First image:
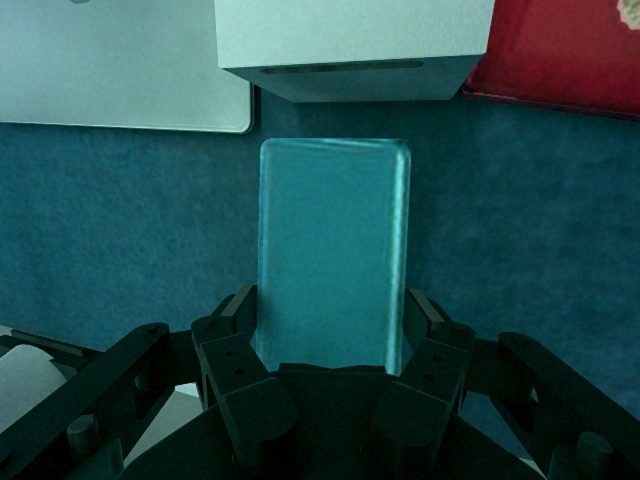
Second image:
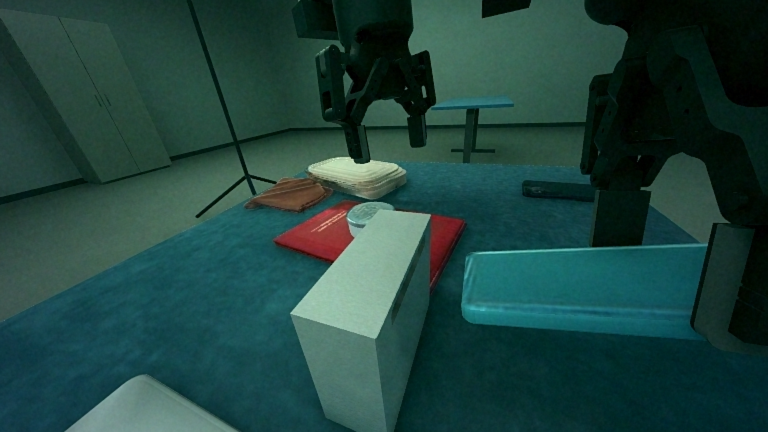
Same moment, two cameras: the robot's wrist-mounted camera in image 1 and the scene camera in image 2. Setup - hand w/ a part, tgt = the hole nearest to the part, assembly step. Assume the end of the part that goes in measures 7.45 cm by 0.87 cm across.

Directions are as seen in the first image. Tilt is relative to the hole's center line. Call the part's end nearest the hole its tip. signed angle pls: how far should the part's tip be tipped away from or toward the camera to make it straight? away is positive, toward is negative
-12.2°

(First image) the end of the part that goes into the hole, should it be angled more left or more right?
right
